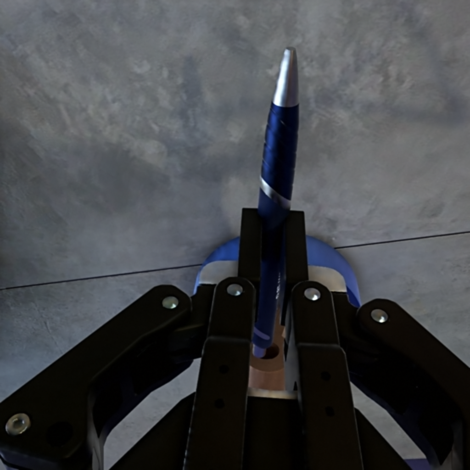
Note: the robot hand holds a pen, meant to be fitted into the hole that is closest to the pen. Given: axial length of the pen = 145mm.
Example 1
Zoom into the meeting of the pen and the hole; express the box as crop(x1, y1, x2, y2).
crop(210, 280, 340, 410)
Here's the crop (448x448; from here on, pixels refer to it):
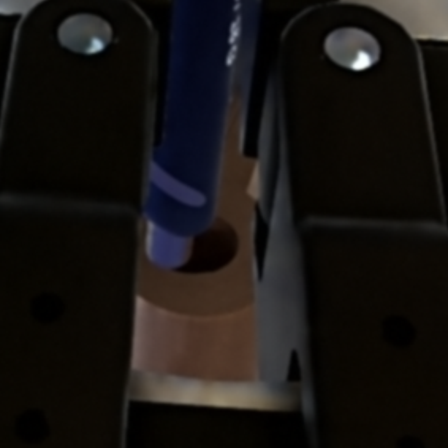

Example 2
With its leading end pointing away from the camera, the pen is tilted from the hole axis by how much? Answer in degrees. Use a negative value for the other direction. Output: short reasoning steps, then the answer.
If it were straight, the pen would be seen about 39° from end-on
It's seen about 35° from end-on
Its tail end leans 39 - 35 = 4° nearer to the camera, so its leading end points further from the camera
=> 4

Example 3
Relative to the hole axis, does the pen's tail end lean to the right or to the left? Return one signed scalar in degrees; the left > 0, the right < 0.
2

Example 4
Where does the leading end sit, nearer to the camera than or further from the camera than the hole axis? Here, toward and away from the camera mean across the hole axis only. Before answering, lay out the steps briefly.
Leading end at (168,254), hole at (193,242)
Gap along the axis ≈ 8.2 mm
Pushed straight in, it lands at (162,292)
Its miss has a component of 54.9 px nearer to the camera
Scale that way ≈ 5.62 px/mm
Offset = 54.9 / 5.62 = 9.8 mm
=> Nearer
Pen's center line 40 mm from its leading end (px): (188,61)
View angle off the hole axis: 40°
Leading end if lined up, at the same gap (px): (200,204)
